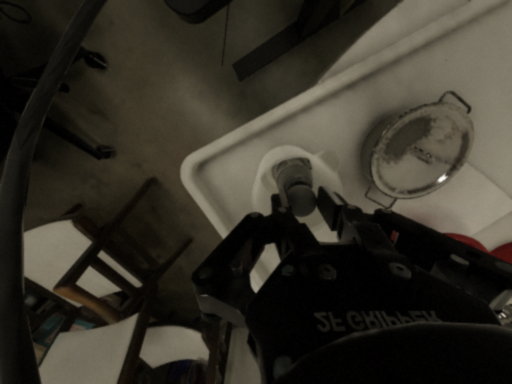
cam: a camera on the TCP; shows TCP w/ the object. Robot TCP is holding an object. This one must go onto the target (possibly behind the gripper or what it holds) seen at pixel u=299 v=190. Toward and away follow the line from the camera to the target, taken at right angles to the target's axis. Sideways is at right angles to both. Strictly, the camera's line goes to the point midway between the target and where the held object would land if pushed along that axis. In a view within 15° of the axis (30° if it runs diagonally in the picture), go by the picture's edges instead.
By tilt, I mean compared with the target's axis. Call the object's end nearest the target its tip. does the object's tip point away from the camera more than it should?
yes
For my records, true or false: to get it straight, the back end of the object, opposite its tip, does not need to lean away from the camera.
False
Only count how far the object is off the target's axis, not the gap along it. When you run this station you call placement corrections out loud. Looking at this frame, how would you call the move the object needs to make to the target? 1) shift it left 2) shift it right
2
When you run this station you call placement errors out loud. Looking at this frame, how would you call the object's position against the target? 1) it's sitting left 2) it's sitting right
1
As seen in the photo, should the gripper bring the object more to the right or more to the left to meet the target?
It should bring it more to the right.
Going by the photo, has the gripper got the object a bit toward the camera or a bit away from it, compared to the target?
A bit away from the camera, 4.6 mm.
